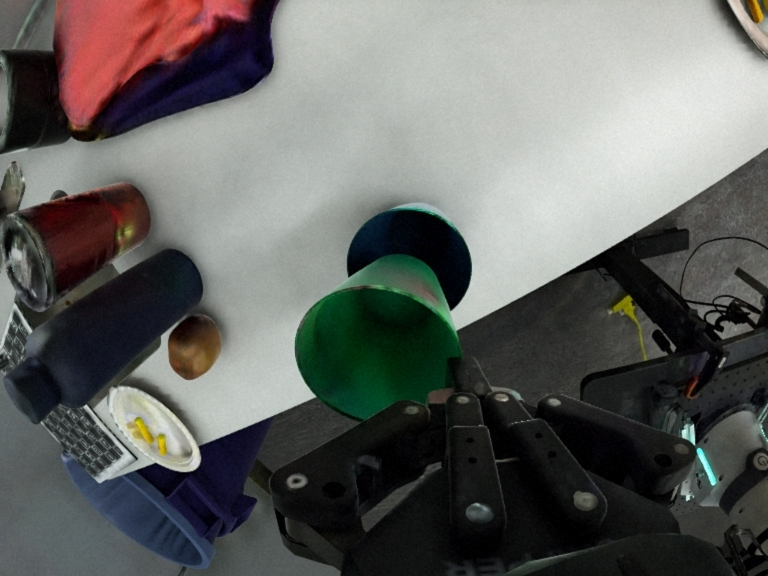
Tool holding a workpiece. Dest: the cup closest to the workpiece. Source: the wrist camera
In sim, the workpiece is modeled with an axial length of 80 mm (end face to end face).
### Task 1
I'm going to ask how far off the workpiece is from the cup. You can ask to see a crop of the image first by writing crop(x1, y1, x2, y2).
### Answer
crop(270, 140, 540, 410)
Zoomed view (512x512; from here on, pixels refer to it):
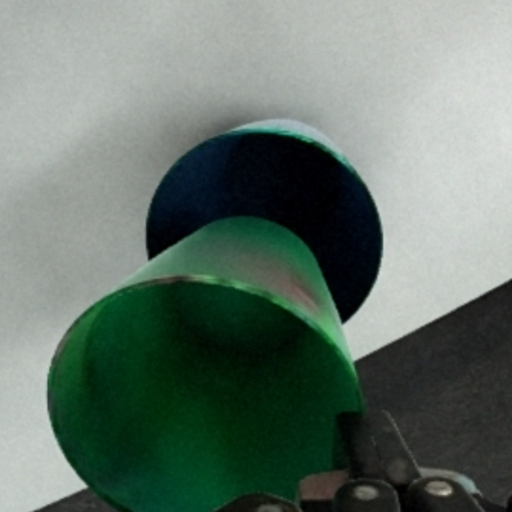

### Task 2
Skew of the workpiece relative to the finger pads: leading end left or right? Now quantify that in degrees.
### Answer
8° right

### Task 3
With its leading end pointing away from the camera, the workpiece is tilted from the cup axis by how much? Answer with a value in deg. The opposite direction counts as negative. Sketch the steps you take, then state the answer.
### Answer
If it were straight, the workpiece would be seen about 27° from end-on
It's seen about 26° from end-on
Its rear end leans 27 - 26 = 1° closer to the camera, so its leading end points farther from the camera
So: 1

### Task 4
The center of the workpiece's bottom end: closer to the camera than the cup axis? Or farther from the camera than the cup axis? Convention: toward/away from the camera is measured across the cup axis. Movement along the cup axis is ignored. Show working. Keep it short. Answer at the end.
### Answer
Leading end at [246, 288], cup at [262, 246]
Gap along the axis ≈ 0.8 mm
Pushed straight in, it lands at [246, 287]
Its miss has a component of 44.3 px farther from the camera
Scale that way ≈ 2.72 px/mm
Offset = 44.3 / 2.72 = 16.3 mm
So: farther
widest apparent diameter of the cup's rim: 232 px
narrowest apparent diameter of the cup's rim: 213 px
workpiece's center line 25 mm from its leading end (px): [235, 323]
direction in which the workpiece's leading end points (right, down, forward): [0.16, -0.41, 0.90]
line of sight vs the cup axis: 23°
